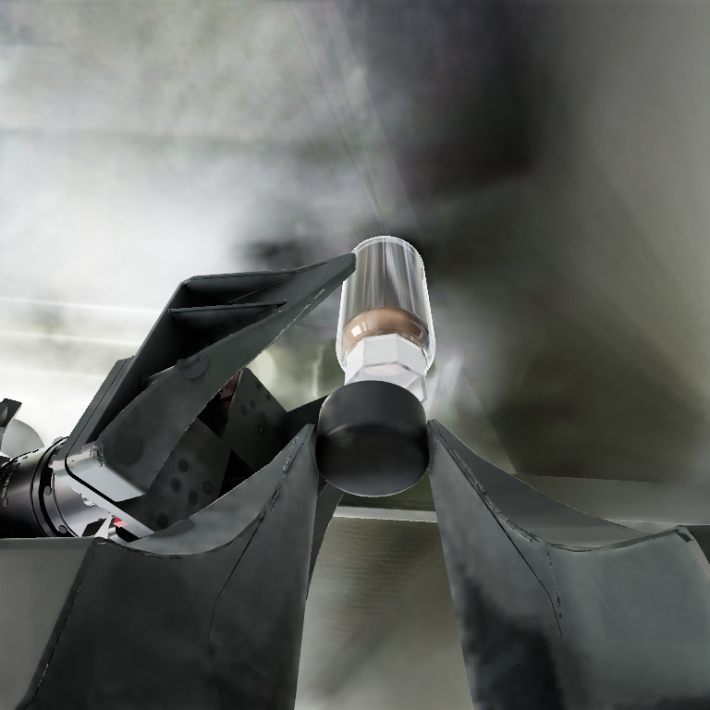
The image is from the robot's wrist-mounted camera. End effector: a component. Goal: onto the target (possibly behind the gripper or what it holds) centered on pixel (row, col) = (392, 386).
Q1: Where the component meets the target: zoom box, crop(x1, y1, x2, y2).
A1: crop(270, 320, 470, 520)
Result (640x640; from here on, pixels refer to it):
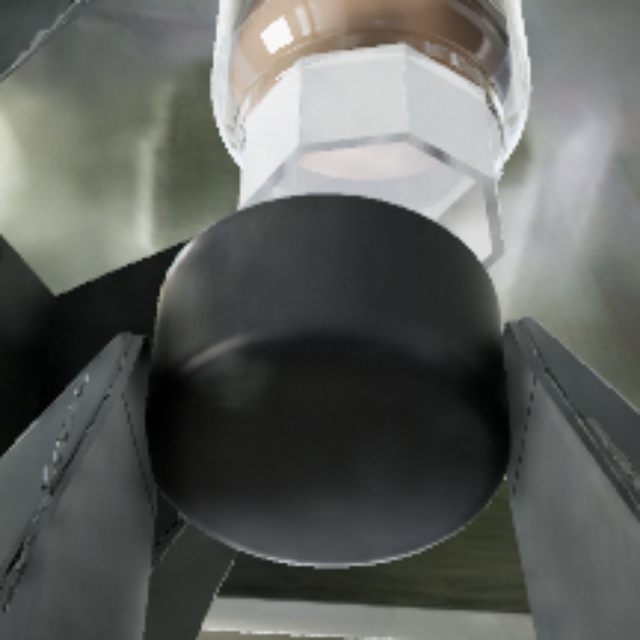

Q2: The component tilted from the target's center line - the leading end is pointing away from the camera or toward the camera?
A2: away

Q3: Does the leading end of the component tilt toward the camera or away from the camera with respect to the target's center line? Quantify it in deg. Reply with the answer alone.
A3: away, 3°

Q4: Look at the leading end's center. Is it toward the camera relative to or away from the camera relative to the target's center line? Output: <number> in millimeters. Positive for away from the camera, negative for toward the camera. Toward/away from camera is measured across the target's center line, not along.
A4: 0
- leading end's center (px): (328, 319)
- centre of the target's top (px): (374, 233)
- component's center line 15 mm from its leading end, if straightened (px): (326, 433)
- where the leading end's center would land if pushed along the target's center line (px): (329, 231)
